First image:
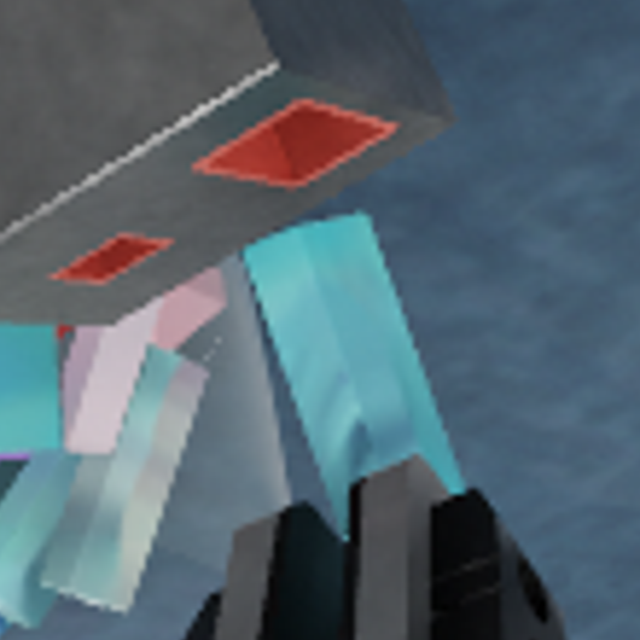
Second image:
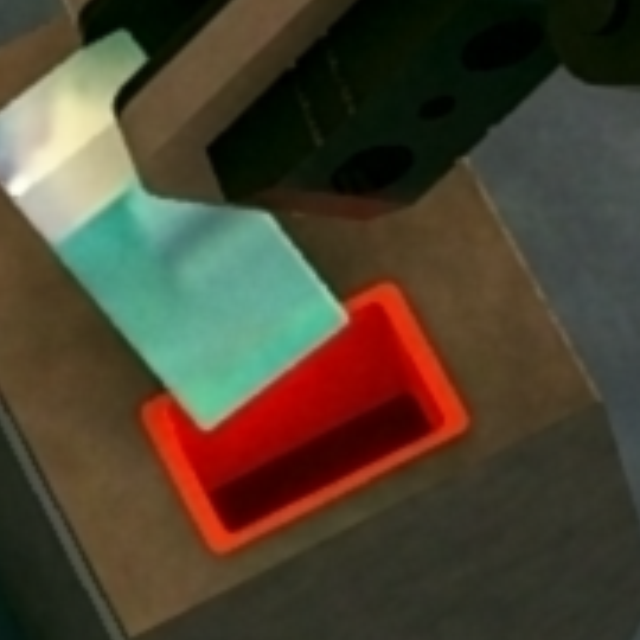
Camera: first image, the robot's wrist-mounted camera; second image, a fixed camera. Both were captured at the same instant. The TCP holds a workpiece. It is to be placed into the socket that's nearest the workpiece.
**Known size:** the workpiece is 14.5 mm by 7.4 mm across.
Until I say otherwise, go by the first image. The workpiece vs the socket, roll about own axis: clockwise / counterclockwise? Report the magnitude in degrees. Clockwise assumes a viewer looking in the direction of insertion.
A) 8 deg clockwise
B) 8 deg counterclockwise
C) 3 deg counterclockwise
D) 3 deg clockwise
B
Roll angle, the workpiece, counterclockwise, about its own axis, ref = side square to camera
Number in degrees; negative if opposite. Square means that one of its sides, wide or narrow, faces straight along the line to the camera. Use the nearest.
33
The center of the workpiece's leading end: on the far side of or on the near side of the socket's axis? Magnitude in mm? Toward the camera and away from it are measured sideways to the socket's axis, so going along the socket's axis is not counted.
far side, 2.6 mm
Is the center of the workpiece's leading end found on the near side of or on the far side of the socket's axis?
far side
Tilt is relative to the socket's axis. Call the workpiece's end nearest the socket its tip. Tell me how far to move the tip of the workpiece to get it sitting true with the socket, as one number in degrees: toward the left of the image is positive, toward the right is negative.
4°
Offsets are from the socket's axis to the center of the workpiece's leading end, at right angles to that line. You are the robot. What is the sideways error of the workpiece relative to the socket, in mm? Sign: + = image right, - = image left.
-3.0 mm
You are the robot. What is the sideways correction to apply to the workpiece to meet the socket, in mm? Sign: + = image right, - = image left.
+3.0 mm
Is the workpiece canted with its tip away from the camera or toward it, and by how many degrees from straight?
Tip toward the camera, 11°
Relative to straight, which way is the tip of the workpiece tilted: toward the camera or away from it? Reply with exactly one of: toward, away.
toward
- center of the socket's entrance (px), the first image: (299, 146)
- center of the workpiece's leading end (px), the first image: (304, 229)
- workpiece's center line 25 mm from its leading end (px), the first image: (384, 453)
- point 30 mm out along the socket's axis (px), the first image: (412, 405)
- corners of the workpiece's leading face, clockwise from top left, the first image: (238, 248), (295, 225), (367, 210), (313, 232)
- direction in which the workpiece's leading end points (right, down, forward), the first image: [-0.34, -0.94, 0.05]
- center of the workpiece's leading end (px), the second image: (255, 347)
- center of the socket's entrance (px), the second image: (304, 416)
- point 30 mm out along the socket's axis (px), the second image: (246, 265)
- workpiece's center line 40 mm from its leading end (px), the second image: (74, 120)
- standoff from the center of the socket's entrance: 7.8 mm
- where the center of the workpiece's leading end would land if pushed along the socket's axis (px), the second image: (270, 385)
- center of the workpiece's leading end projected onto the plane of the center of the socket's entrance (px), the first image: (276, 164)
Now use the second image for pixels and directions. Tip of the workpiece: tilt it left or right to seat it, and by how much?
Left by 10°
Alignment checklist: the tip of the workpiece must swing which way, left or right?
left
